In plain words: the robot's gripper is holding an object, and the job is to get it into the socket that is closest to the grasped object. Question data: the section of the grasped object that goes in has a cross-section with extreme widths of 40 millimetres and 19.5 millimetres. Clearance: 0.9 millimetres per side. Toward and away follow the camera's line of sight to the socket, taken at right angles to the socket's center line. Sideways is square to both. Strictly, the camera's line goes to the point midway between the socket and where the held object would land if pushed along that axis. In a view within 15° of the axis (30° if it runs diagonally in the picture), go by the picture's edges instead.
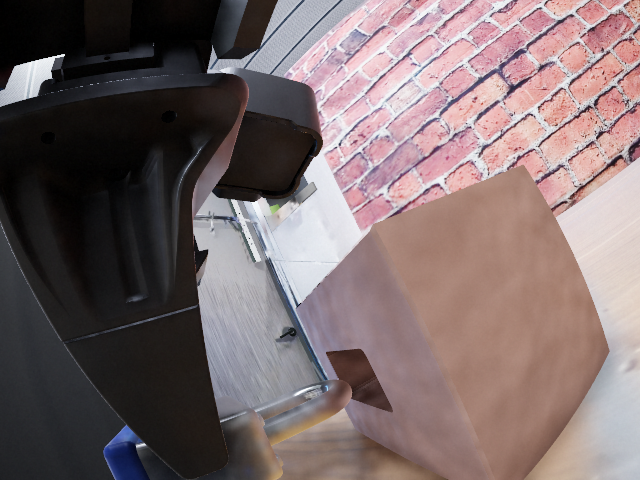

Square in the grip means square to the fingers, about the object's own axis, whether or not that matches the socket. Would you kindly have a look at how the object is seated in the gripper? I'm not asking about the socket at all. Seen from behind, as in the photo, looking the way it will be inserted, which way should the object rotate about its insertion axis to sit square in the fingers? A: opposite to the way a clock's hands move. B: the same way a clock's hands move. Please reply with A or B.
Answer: A

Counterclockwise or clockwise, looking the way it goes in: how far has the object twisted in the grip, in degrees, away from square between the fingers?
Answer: clockwise, 4 degrees

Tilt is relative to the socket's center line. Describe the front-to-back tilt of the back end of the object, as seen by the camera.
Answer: Leaning toward the camera

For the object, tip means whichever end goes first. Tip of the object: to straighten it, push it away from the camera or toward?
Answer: Toward

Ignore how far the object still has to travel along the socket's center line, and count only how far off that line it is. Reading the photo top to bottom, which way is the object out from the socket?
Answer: Toward the bottom

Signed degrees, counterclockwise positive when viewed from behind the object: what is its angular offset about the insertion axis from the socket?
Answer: -2
